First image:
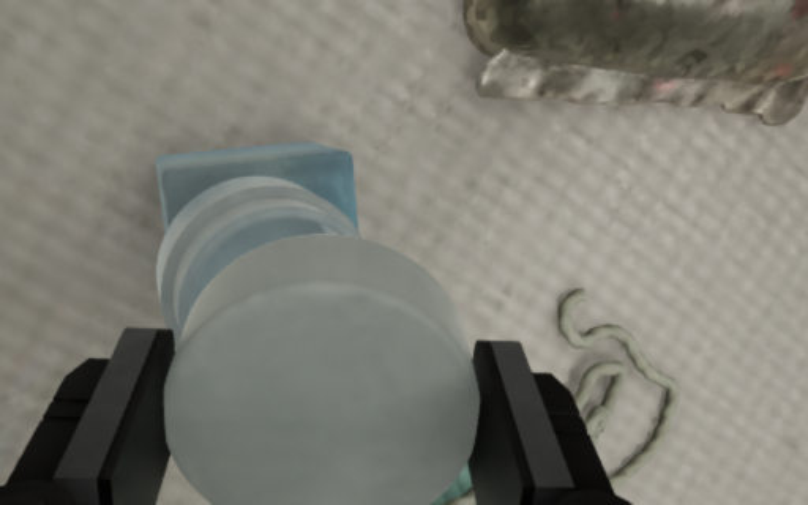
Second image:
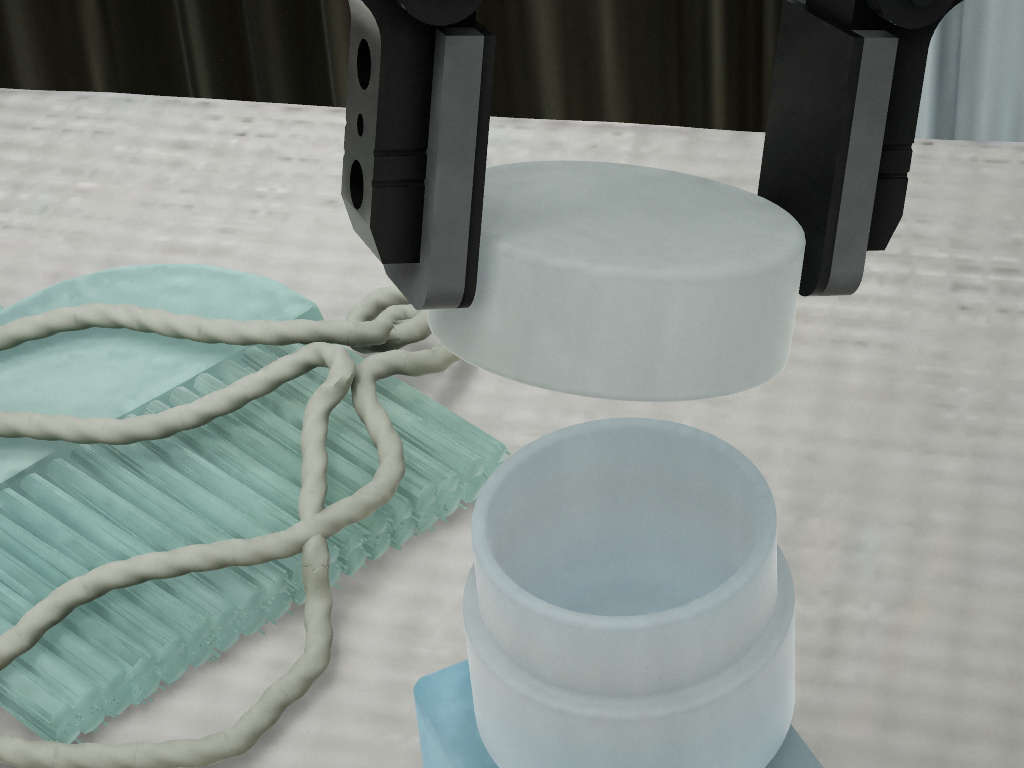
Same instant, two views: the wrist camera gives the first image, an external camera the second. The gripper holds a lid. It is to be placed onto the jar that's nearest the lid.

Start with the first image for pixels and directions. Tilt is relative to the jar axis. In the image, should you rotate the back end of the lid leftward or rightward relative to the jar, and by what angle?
Rightward, 15°
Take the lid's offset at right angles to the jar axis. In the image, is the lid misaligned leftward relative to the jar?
No
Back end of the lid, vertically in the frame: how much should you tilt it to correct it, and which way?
15°, up
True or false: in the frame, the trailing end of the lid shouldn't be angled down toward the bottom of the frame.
True
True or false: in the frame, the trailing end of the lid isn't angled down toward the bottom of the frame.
False
